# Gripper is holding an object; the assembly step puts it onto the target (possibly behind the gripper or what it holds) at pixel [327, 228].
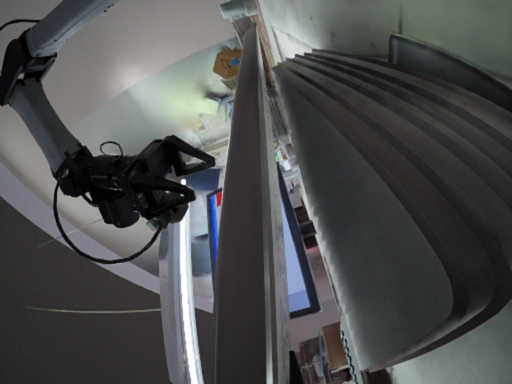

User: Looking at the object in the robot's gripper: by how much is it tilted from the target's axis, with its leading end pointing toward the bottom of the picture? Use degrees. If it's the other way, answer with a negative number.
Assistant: 11
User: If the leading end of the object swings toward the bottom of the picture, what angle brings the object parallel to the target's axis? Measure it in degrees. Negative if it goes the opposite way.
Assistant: -11
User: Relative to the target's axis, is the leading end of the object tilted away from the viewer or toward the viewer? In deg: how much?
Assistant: Away, 4 degrees
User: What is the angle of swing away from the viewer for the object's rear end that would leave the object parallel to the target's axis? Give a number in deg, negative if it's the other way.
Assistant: 4
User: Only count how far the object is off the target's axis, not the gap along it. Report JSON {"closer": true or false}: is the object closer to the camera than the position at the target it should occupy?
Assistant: {"closer": true}
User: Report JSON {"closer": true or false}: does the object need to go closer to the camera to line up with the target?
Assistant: {"closer": false}
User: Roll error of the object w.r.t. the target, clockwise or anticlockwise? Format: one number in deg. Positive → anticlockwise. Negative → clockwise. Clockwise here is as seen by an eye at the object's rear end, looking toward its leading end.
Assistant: -12
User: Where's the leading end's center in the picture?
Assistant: (282, 231)
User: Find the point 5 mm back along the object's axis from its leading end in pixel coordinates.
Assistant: (275, 231)
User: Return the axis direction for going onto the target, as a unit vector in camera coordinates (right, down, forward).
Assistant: [0.94, -0.30, -0.13]
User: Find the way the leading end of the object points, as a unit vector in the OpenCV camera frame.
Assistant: [0.99, -0.10, -0.11]
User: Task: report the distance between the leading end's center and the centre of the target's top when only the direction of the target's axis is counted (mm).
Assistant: 33 mm
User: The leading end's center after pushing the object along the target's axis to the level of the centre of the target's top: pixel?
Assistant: (328, 216)
